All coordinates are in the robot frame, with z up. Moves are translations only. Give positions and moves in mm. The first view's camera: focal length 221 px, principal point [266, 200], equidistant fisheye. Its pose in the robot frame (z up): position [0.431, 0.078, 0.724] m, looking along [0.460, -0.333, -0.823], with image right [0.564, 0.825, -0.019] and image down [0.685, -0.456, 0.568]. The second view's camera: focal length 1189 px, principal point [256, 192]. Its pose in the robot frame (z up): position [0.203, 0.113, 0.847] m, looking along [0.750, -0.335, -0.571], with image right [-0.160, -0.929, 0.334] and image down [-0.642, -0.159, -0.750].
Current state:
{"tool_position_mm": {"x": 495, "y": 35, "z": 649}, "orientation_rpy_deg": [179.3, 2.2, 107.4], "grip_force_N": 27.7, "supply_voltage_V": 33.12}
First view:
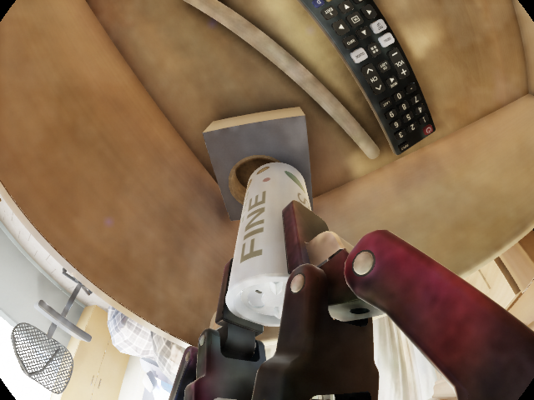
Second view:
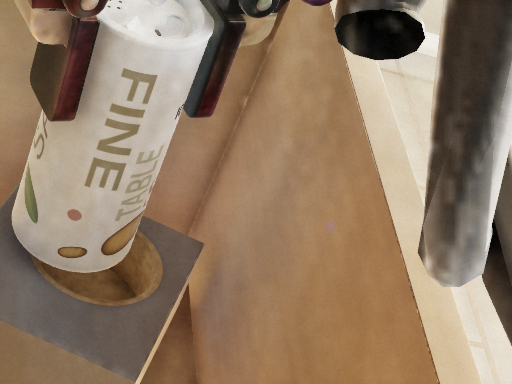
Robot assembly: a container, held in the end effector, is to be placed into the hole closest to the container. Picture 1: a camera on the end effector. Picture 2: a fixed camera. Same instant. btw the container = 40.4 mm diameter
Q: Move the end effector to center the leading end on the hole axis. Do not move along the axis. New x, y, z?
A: {"x": 487, "y": 26, "z": 649}
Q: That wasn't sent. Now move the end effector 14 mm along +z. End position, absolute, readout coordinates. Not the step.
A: {"x": 495, "y": 35, "z": 663}
